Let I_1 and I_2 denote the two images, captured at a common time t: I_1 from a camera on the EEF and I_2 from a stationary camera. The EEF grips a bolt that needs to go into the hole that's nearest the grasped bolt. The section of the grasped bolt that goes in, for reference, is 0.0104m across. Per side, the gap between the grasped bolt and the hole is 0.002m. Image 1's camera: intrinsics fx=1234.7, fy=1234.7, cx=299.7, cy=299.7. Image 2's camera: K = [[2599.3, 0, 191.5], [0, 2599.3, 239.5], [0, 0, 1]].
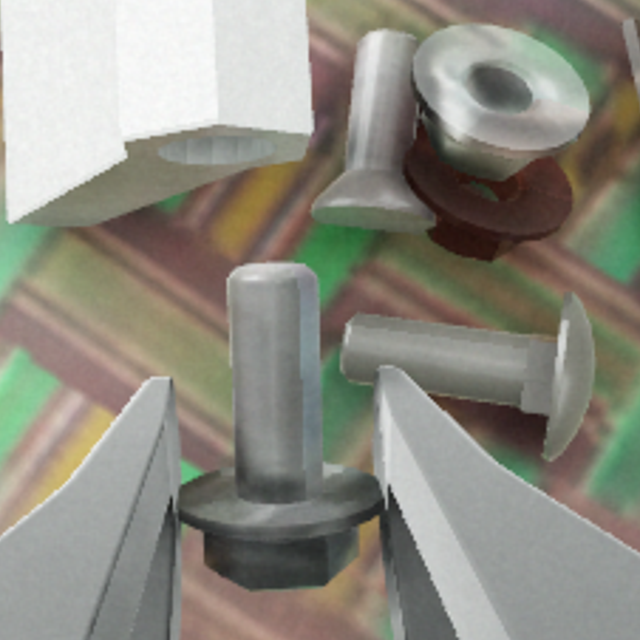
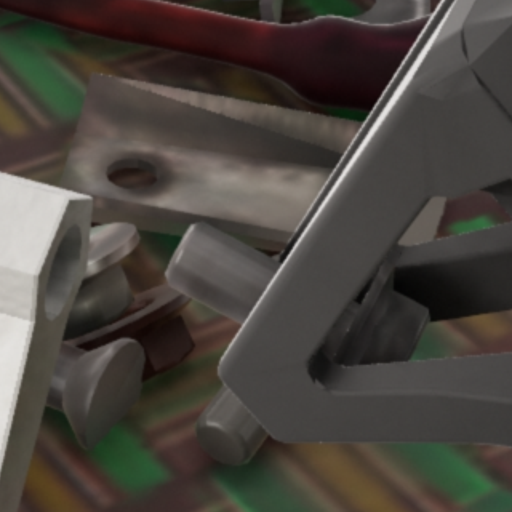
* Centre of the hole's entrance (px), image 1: [217, 150]
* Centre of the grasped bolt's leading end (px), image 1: [272, 266]
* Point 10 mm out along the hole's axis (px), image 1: [221, 233]
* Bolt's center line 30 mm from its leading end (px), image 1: [280, 519]
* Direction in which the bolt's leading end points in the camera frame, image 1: [-0.03, -0.99, -0.15]
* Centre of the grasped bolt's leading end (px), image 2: [178, 249]
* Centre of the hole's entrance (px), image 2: [63, 272]
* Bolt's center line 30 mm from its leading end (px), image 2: [366, 349]
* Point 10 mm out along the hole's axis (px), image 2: [129, 290]
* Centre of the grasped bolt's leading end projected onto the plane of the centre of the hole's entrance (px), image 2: [79, 223]
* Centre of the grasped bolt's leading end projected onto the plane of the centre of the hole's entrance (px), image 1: [264, 138]

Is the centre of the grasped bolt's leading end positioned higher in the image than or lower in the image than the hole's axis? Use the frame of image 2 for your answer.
Higher

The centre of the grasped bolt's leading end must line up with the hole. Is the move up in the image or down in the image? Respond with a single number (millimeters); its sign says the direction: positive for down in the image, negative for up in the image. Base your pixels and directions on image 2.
7.4

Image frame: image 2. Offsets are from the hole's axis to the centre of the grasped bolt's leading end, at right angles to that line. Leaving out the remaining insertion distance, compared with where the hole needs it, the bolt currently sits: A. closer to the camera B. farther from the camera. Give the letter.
B

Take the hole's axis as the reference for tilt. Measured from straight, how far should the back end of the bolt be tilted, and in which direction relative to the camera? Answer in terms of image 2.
9°, toward the camera

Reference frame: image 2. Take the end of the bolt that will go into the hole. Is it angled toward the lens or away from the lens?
Toward the lens

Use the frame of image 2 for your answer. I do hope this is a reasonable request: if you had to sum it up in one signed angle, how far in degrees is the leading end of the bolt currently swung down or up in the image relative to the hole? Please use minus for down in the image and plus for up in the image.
+13°

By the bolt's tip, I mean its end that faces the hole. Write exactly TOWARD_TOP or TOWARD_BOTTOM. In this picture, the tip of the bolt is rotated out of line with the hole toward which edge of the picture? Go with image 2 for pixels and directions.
TOWARD_TOP

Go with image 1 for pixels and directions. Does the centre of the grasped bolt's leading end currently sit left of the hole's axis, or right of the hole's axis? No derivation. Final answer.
Right

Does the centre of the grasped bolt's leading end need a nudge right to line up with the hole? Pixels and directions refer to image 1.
No
